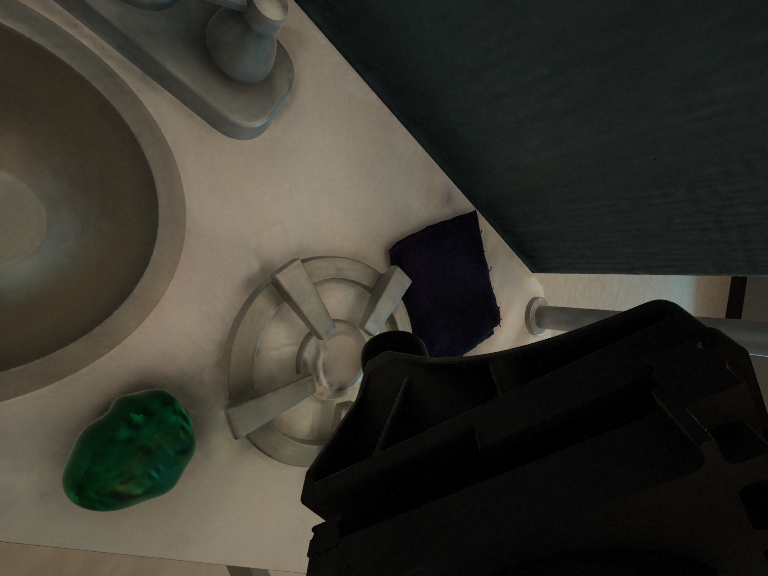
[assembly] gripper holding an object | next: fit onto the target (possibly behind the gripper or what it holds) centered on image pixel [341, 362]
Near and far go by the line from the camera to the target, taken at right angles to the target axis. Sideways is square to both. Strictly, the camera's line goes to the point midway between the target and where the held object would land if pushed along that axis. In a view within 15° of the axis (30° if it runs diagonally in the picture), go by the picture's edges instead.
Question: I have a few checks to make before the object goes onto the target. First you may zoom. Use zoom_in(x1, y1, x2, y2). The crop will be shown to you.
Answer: zoom_in(280, 250, 450, 420)
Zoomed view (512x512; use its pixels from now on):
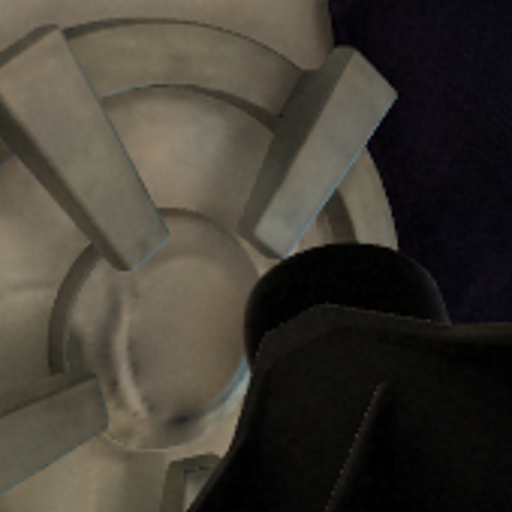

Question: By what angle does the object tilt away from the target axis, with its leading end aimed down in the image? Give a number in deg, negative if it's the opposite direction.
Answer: -39

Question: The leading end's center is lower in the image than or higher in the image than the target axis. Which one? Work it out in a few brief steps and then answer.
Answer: Leading end at (341, 302), target at (184, 337)
Gap along the axis ≈ 43.4 mm
Pushed straight on, it lands at (209, 269)
Its miss has a component of 72.7 px up in the image
Scale that way ≈ 4.94 px/mm
Offset = 72.7 / 4.94 = 14.7 mm
Final answer: higher

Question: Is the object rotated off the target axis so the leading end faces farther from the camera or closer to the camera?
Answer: farther

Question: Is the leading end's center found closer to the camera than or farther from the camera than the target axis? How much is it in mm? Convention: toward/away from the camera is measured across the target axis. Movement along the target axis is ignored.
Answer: farther, 0.8 mm

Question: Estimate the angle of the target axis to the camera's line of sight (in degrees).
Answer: 33°

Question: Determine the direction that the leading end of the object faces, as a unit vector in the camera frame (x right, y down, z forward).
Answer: [-0.08, -0.52, 0.85]

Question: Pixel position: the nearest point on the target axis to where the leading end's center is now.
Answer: (313, 384)
